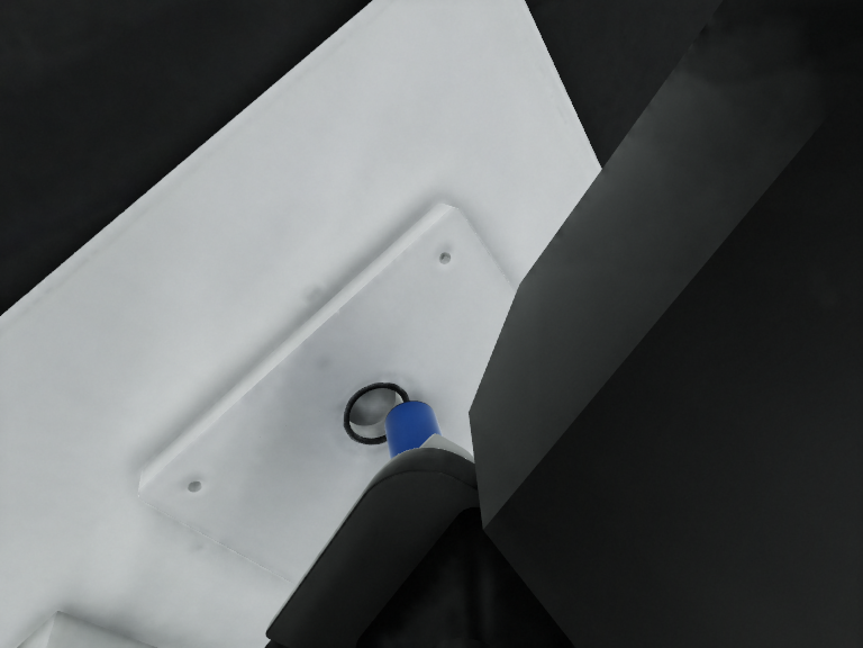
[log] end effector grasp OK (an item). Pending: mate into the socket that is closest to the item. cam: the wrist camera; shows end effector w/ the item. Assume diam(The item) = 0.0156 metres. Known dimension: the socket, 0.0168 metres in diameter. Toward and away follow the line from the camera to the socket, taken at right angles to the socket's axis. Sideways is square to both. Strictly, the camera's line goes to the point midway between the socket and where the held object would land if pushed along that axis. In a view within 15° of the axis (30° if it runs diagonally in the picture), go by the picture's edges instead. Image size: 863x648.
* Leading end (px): x=410, y=421
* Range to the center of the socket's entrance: 14.7 cm
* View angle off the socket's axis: 35 degrees
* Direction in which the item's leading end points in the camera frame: [-0.19, -0.44, 0.88]
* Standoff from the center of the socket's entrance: 2.4 mm
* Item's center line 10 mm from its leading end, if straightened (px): x=423, y=439
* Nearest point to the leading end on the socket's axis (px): x=380, y=418
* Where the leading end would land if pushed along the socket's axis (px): x=407, y=417

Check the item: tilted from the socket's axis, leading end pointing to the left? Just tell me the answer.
No

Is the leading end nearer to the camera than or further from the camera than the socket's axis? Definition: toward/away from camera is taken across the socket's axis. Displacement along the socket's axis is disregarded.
Further
